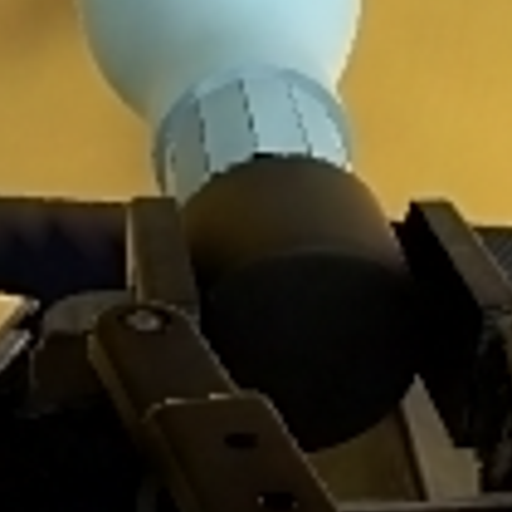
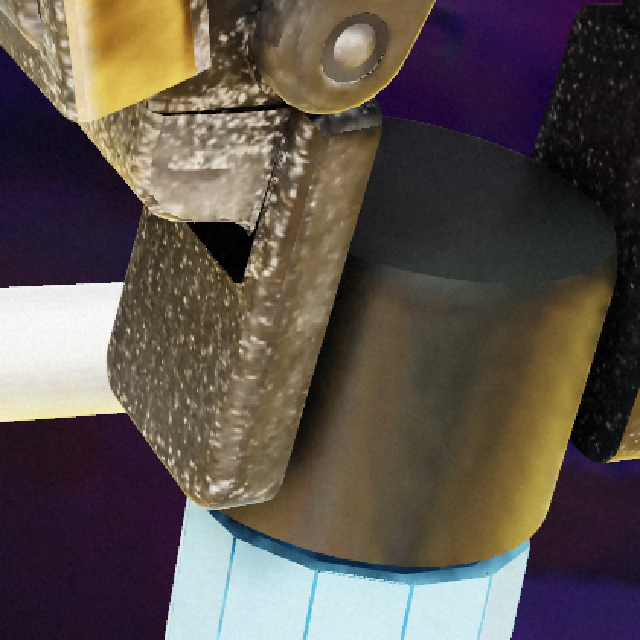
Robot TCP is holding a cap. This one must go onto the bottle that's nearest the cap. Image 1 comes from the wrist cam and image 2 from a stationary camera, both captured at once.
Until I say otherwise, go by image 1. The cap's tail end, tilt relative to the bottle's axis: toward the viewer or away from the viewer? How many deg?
4° toward

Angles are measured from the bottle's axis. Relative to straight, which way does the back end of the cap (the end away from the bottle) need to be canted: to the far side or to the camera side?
Far side

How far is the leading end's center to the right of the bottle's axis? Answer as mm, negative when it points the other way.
0.2

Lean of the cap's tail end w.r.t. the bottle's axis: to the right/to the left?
right

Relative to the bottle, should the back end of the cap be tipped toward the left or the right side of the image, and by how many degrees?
Toward the left side, 2 degrees

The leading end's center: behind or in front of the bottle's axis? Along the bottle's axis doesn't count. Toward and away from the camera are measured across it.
behind
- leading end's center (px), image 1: [277, 260]
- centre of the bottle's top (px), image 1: [271, 238]
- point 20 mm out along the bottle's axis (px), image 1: [288, 316]
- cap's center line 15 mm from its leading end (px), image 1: [291, 312]
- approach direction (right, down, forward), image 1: [0.02, -0.52, 0.86]
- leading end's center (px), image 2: [349, 455]
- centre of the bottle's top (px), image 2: [359, 499]
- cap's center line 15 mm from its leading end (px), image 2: [383, 310]
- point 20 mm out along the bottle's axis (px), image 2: [396, 298]
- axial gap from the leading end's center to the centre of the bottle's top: 3.7 mm
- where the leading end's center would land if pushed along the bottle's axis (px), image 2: [342, 492]
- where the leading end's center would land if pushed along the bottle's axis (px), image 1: [274, 246]

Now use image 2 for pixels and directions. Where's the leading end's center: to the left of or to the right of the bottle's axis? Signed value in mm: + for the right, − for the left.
-1.6

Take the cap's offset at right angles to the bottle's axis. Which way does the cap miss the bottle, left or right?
left
